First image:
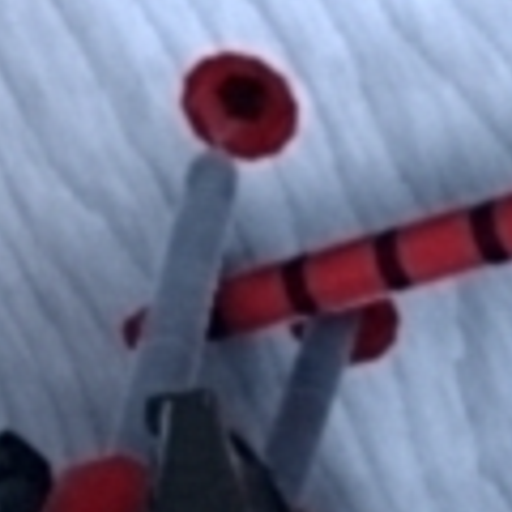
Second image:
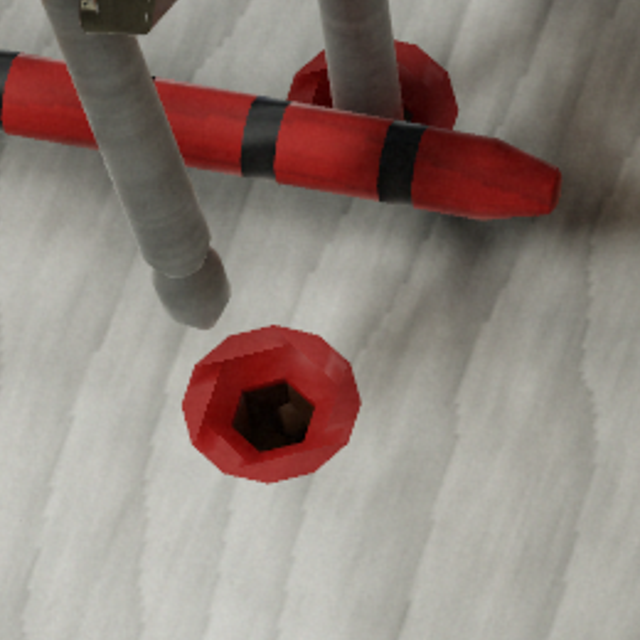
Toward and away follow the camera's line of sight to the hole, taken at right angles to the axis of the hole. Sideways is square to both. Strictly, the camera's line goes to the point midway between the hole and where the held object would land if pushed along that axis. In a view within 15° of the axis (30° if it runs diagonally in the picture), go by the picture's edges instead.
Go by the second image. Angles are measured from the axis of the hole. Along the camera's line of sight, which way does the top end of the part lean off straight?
Away from the camera
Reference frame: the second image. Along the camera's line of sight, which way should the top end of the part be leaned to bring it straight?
Toward the camera
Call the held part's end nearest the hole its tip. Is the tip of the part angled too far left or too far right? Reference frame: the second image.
Too far right
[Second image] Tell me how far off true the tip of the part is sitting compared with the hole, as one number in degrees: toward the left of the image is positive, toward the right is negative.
-6°
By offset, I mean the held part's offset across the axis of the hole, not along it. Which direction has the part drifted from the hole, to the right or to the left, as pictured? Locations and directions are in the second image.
It has drifted to the left.
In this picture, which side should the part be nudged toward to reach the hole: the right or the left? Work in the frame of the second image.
It should be nudged toward the right.
